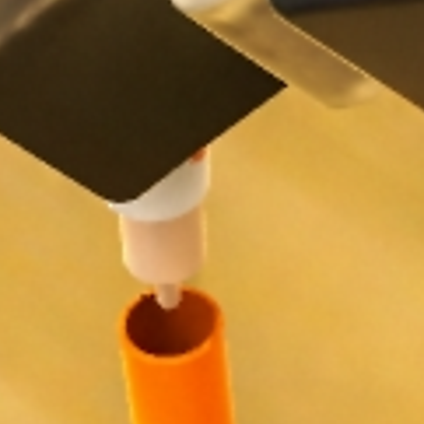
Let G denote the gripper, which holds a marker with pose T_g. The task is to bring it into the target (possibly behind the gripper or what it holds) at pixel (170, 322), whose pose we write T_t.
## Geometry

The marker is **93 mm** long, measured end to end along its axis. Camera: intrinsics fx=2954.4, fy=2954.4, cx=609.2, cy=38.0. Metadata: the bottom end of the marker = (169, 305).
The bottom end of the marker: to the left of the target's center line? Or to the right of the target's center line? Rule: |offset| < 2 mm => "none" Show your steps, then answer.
Bottom at (169, 305), target at (170, 322)
Gap along the axis ≈ 2.2 mm
Pushed straight in, it lands at (171, 320)
Its miss has a component of 1.1 px to the right
Scale that way ≈ 10.27 px/mm
Offset = 1.1 / 10.27 = 0.1 mm
Answer: none
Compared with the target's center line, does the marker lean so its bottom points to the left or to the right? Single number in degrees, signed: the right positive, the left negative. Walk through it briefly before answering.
Bottom at (169, 305)
10 mm back along its center line: (164, 235)
If it were straight, that would be at (159, 235)
The difference has a component of 4.5 px to the right
At about 10.57 px/mm, that's 4.5 / 10.57 = 0.4 mm
Its top leans asin(0.4 / 10) = 2° that way, so its bottom points to the left
Answer: -2
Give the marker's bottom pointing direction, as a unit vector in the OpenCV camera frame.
[-0.05, 0.73, 0.68]
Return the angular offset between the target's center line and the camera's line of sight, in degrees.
42
